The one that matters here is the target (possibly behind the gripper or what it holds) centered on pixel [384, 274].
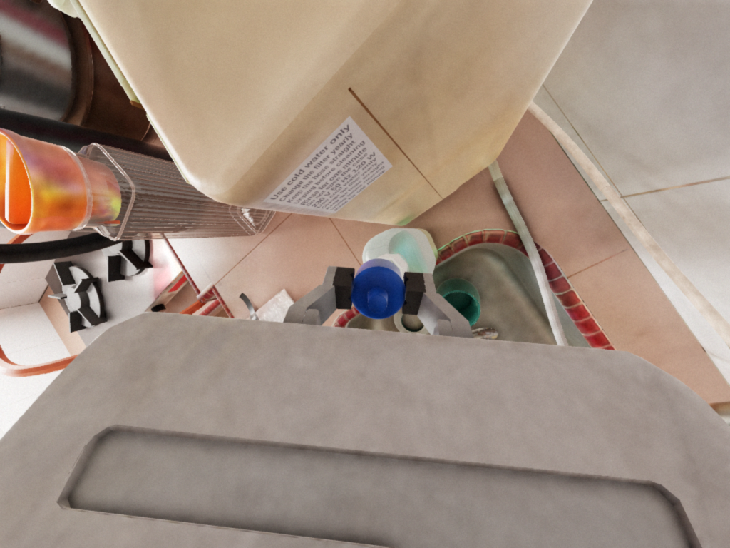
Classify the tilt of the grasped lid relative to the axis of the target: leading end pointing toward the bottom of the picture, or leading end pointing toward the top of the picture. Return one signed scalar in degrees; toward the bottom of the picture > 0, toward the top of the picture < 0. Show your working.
Leading end at (378, 281)
30 mm back along its center line: (377, 298)
If it were straight, that would be at (362, 293)
The difference has a component of 4.0 px toward the bottom of the picture
At about 1.95 px/mm, that's 4.0 / 1.95 = 2.1 mm
Its tail end leans asin(2.1 / 30) = 4° that way, so its leading end points toward the top of the picture
So: -4
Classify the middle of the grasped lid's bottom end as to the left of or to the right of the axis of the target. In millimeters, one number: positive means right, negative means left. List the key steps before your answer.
Leading end at (378, 281), target at (384, 274)
Gap along the axis ≈ 7.0 mm
Pushed straight on, it lands at (381, 279)
Its miss has a component of 3.2 px left
Scale that way ≈ 1.52 px/mm
Offset = 3.2 / 1.52 = 2.1 mm
So: -2.1
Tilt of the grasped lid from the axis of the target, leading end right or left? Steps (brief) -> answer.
Leading end at (378, 281)
30 mm back along its center line: (377, 298)
If it were straight, that would be at (362, 293)
The difference has a component of 14.6 px right
At about 1.94 px/mm, that's 14.6 / 1.94 = 7.5 mm
Its tail end leans asin(7.5 / 30) = 14° that way, so its leading end points left
So: Left
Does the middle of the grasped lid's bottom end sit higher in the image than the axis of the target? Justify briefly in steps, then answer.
Leading end at (378, 281), target at (384, 274)
Gap along the axis ≈ 7.0 mm
Pushed straight on, it lands at (381, 279)
Its miss has a component of 4.7 px toward the bottom of the picture
Scale that way ≈ 1.53 px/mm
Offset = 4.7 / 1.53 = 3.1 mm
So: No
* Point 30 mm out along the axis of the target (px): (370, 284)
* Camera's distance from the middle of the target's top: 15.1 cm
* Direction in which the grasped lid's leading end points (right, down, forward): [0.07, -0.25, 0.97]
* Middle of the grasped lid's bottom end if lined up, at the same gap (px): (382, 276)
